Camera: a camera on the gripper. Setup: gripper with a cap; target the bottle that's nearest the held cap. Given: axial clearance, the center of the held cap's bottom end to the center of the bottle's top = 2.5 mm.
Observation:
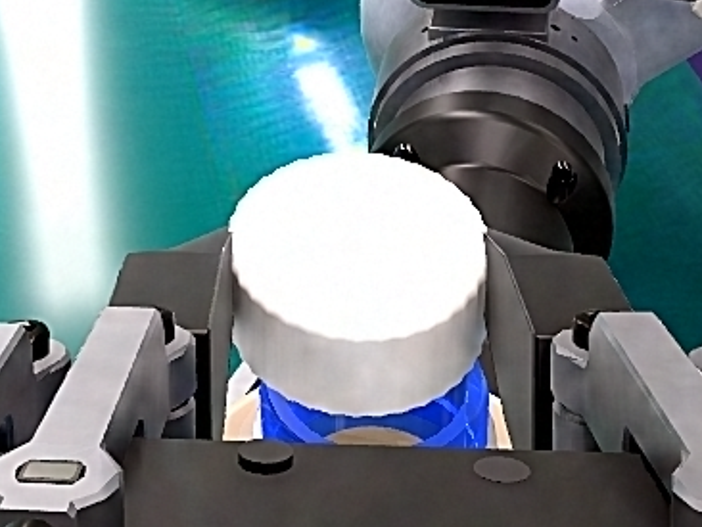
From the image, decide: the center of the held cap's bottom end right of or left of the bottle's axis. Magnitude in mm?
left, 2 mm

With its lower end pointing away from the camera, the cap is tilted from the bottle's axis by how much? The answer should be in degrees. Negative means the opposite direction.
1
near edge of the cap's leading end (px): [357, 418]
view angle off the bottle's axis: 43°
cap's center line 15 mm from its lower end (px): [357, 235]
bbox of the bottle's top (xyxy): [265, 294, 483, 463]
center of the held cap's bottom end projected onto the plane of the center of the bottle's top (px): [356, 327]
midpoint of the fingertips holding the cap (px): [355, 246]
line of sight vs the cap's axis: 44°

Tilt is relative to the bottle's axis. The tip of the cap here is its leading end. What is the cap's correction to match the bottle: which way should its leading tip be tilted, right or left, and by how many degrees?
Right, 2 degrees

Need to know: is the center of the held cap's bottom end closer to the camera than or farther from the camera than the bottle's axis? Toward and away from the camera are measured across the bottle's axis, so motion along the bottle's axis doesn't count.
farther

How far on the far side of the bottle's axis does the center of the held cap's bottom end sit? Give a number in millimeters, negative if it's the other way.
9
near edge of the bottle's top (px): [375, 463]
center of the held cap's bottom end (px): [356, 314]
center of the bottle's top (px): [373, 374]
